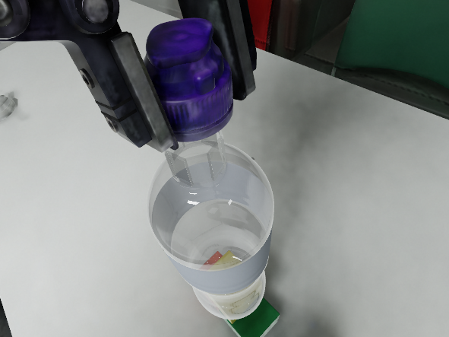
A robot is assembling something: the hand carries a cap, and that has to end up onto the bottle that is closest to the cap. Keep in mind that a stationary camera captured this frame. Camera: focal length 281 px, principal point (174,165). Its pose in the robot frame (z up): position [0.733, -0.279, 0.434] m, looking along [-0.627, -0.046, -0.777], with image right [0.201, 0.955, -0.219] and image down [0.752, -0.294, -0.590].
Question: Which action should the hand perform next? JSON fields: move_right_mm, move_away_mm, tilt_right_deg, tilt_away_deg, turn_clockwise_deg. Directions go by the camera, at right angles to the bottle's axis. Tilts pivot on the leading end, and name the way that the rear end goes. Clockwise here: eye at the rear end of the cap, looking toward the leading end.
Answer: {"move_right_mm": -1.4, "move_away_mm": 2.2, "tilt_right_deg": -3, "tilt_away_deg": -3, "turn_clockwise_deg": 0}
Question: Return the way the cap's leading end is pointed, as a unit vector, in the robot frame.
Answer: [0.04, -0.06, -1.00]
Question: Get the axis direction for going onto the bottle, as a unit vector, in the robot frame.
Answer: [0.00, 0.00, -1.00]
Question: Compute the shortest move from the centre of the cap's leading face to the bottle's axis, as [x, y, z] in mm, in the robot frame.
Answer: [-2.3, -1.3, 0.0]
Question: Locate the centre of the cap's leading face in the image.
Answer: (189,111)
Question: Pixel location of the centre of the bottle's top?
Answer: (191,135)
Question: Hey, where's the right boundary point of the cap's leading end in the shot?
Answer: (232,102)
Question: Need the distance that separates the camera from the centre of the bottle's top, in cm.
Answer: 11.8 cm
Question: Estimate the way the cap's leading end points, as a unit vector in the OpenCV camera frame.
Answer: [0.17, 0.64, 0.75]
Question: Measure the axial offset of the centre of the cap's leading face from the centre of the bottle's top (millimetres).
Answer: 14.9 mm
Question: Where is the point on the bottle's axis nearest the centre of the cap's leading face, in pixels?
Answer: (184,108)
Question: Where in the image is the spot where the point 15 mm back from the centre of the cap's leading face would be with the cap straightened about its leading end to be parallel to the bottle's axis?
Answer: (180,77)
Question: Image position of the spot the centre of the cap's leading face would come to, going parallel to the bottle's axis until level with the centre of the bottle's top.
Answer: (195,138)
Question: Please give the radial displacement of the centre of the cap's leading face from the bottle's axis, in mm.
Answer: 2.6 mm
